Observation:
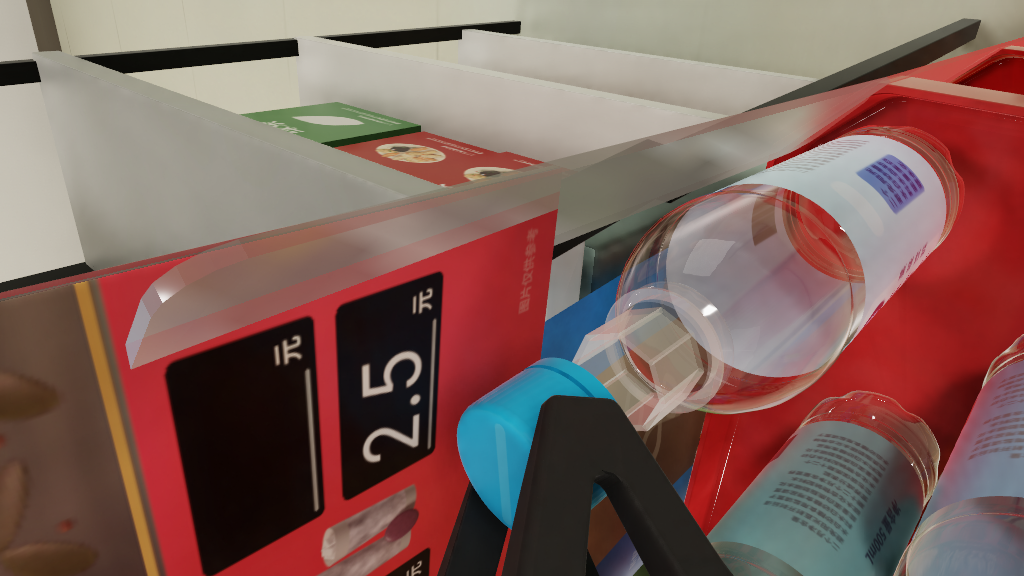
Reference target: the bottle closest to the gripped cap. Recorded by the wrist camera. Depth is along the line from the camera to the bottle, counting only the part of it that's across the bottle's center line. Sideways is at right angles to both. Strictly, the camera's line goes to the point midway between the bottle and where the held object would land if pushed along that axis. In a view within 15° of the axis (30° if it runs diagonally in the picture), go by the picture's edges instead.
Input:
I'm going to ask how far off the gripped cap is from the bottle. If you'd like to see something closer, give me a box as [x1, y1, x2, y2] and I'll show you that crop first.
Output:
[420, 260, 710, 550]
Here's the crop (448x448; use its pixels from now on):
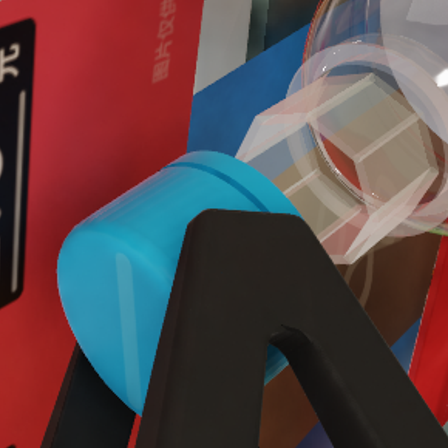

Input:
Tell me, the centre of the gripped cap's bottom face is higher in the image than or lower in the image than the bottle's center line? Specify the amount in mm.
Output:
Lower, 1.9 mm

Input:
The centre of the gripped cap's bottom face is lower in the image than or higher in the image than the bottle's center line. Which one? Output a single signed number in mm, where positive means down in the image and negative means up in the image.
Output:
+1.9

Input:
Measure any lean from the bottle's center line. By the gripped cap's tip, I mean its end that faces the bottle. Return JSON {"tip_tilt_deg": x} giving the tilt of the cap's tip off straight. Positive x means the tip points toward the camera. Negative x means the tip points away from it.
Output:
{"tip_tilt_deg": 6}

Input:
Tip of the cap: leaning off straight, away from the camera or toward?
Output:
Toward

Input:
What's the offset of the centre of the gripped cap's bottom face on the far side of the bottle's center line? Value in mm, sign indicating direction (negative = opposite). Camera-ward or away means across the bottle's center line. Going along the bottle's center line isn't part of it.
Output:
+2.4

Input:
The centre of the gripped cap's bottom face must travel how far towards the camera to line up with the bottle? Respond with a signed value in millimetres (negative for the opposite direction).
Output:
+2.4
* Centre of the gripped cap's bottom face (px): (239, 252)
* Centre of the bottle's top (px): (302, 189)
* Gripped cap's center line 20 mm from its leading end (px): (132, 332)
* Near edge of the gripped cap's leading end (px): (298, 211)
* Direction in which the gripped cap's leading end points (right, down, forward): [0.71, -0.36, 0.61]
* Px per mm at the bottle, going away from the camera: 5.2
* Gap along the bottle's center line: 14.5 mm
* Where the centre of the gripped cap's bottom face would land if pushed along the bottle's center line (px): (300, 207)
